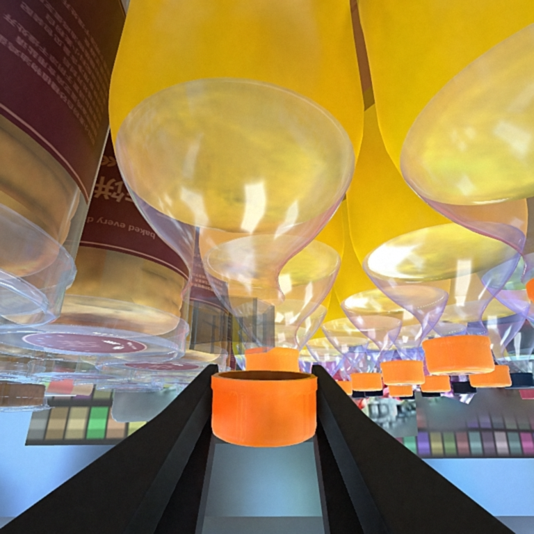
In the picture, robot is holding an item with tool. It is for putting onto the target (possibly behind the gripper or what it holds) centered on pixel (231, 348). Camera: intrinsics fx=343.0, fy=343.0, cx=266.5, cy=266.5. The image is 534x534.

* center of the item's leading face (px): (264, 374)
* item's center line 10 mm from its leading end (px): (264, 410)
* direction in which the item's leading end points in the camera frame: [0.01, -0.98, 0.21]
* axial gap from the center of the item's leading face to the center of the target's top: 7 mm
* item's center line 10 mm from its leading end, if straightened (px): (264, 411)
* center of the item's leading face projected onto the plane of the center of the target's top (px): (264, 350)

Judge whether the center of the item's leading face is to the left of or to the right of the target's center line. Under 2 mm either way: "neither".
right

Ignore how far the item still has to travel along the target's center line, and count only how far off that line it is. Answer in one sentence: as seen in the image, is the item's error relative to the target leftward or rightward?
Its error is rightward.

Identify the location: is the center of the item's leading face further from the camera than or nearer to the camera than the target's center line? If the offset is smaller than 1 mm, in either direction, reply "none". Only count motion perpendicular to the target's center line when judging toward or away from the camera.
further

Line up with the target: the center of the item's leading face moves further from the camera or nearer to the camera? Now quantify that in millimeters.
3 mm nearer

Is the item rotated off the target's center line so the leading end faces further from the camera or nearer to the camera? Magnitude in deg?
11 degrees nearer

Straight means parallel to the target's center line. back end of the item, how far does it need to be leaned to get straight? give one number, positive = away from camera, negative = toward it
-11°
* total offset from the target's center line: 10 mm
